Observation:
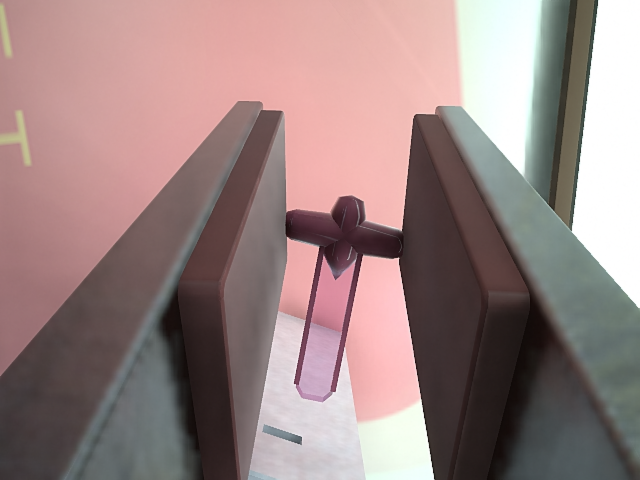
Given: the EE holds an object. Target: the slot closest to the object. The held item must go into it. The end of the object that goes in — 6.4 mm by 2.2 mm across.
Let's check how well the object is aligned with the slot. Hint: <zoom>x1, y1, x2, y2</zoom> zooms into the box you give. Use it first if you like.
<zoom>110, 110, 480, 480</zoom>
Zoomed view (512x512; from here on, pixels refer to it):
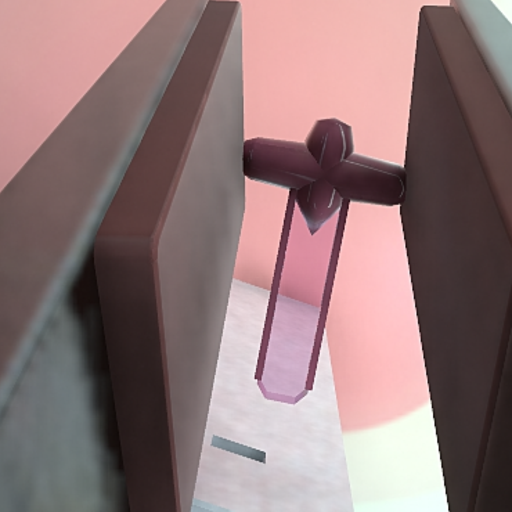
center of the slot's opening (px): [238, 448]
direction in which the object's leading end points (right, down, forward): [-0.18, 0.97, 0.14]
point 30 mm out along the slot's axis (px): [320, 227]
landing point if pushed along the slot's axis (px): [243, 496]
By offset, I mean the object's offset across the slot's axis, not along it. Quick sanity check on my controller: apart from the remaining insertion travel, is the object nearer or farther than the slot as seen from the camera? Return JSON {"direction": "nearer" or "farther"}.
{"direction": "nearer"}
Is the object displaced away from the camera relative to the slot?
No
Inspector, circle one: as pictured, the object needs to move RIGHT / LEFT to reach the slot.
Left
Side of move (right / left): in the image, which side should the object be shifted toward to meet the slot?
Left
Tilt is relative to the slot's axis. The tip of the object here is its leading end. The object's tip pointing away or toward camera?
away
